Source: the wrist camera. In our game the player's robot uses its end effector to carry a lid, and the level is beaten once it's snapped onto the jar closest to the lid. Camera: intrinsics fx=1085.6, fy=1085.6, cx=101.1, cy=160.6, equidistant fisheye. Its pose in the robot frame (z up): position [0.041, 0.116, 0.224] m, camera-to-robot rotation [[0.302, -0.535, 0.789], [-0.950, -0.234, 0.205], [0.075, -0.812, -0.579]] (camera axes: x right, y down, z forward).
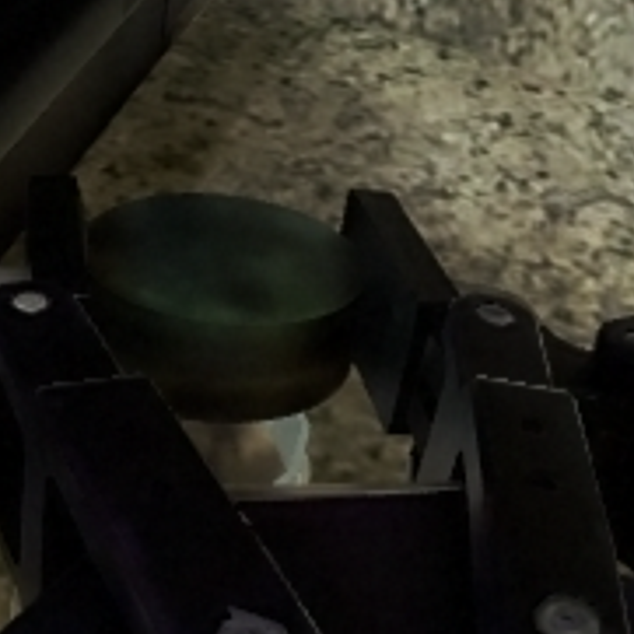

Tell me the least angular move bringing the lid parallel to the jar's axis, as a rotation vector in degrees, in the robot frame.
[5, -14, 0]
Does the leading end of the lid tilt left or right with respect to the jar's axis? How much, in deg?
3 degrees right
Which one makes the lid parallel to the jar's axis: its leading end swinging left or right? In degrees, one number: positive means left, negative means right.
+3
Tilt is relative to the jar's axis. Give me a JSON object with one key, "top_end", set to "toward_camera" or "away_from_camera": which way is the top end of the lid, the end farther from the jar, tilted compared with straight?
{"top_end": "away_from_camera"}
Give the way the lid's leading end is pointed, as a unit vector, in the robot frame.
[-0.25, -0.08, -0.97]
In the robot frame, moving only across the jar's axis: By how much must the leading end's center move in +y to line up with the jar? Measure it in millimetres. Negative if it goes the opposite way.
+0.1
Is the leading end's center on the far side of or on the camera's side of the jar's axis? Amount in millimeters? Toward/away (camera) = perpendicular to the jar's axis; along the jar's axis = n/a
0.2 mm to the far side
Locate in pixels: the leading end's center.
x=209, y=342
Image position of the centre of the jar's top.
x=192, y=419
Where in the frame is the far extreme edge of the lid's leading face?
x=223, y=279
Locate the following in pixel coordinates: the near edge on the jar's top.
x=173, y=511
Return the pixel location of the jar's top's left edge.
x=77, y=395
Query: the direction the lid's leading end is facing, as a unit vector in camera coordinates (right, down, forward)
[-0.07, 0.94, 0.35]
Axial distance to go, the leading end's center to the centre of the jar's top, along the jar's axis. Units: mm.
17.8 mm
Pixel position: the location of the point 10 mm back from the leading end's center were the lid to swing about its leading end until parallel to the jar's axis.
x=218, y=294
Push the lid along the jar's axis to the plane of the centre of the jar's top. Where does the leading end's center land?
x=194, y=418
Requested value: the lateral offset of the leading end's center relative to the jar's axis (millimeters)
0.3
